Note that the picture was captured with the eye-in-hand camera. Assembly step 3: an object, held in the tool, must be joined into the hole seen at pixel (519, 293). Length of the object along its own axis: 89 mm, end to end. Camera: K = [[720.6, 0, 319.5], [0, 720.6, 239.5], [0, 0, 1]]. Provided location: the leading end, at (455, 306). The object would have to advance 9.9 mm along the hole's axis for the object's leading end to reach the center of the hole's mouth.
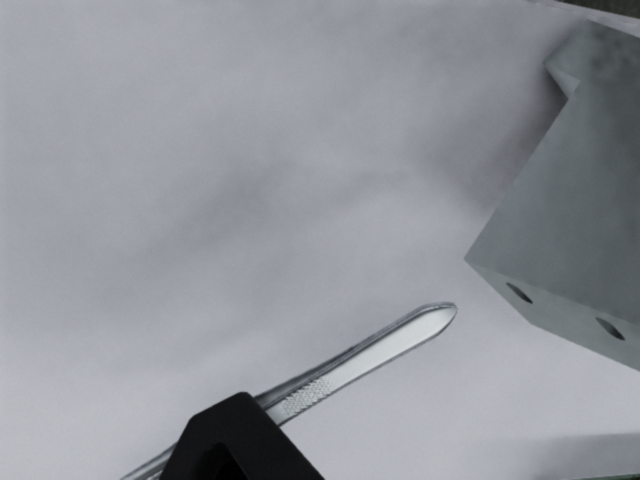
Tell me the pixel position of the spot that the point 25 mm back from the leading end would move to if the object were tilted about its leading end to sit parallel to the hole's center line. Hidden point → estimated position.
(390, 405)

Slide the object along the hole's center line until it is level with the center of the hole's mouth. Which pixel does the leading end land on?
(480, 267)

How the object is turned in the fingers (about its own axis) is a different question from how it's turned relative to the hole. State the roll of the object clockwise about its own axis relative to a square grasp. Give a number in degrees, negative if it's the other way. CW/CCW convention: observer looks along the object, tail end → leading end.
-10.1

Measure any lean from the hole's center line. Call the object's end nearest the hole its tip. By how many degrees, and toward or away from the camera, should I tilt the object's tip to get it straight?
3.8 degrees, away from the camera.

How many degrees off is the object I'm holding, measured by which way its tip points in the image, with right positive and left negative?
26.8°

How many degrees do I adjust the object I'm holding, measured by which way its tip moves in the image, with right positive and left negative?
-26.8°
